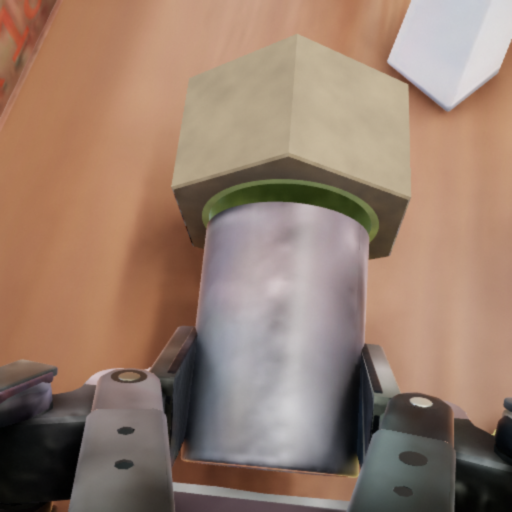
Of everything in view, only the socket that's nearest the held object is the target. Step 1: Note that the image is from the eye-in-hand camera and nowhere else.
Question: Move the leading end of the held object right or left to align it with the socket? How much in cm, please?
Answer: 0.0 cm
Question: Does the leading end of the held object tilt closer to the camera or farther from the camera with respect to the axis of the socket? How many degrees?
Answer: closer, 3°
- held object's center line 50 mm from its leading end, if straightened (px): (274, 420)
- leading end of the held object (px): (287, 237)
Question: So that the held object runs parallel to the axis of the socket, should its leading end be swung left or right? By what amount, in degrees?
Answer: left, 1°
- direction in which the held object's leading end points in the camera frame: [0.09, -0.93, 0.35]
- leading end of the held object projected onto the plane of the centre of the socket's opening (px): (288, 220)
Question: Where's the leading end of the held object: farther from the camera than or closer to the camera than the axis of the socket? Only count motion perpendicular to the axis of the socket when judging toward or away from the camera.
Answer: closer
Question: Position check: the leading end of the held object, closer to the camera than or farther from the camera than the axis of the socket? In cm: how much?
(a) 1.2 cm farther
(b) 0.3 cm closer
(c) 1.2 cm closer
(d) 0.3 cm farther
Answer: b
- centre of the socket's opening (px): (289, 225)
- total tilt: 3°
